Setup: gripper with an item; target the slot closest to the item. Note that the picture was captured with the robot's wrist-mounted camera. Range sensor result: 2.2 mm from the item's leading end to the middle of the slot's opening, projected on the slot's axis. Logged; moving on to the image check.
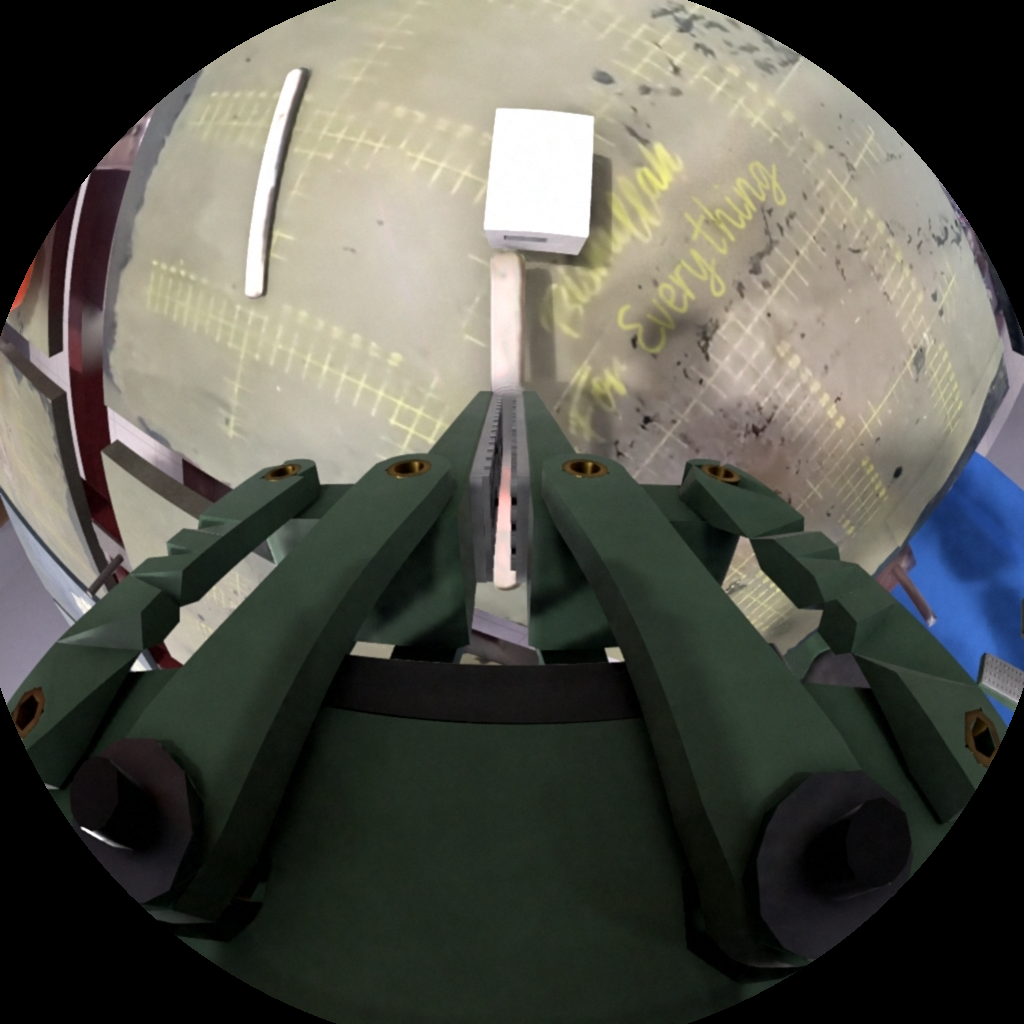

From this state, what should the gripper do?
Tilt the item's rear end 4° left, pivoting on its leading end. Roll it 10° counterclockwise, as seen from its rear end. Shift the item 5.2 mm right and 7.9 mm closer to the camera. Then guide it straight in.
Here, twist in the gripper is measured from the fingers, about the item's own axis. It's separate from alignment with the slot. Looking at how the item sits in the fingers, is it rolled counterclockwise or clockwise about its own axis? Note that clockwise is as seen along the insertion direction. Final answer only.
clockwise
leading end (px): [508, 250]
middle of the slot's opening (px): [525, 238]
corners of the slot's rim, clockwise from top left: [503, 235], [548, 238], [547, 242], [503, 239]
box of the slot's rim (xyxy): [503, 235, 548, 242]
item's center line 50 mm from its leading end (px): [507, 397]
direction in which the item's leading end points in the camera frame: [0.00, -0.92, -0.40]
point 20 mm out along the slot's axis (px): [521, 298]
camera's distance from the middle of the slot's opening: 12.3 cm
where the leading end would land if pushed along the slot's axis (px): [508, 244]
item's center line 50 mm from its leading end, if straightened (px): [497, 397]
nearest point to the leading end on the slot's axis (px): [525, 245]
